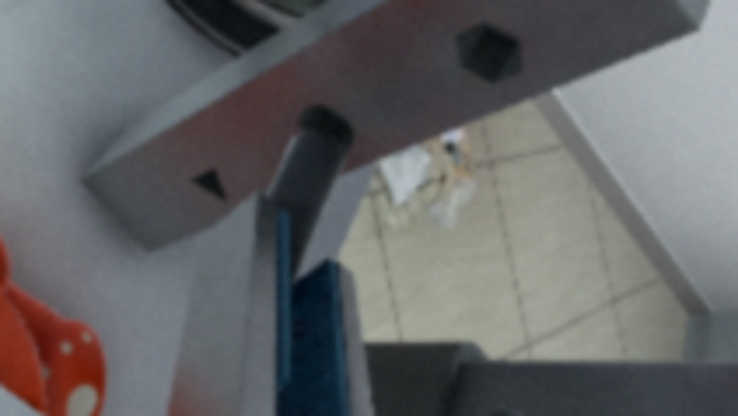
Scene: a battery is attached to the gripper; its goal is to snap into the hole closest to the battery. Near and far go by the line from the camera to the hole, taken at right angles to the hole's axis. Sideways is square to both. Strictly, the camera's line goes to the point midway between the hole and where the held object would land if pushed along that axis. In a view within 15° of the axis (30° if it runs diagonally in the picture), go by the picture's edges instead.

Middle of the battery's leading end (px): x=320, y=145
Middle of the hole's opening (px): x=326, y=129
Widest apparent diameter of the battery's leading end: 54 px
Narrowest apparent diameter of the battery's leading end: 33 px
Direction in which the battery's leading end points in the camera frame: [0.35, -0.69, 0.63]
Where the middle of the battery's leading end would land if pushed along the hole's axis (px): x=339, y=120
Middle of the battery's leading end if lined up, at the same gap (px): x=307, y=154
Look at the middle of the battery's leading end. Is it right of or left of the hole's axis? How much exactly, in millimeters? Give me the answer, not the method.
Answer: Right, 1.3 mm
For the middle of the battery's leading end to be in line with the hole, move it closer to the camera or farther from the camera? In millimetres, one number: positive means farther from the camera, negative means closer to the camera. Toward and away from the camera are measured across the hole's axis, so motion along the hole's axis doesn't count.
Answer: 6.0
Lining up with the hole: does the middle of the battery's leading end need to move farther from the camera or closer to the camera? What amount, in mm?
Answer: Farther, 6.0 mm
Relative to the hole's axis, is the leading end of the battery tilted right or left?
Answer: Left
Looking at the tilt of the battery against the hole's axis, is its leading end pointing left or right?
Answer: Left
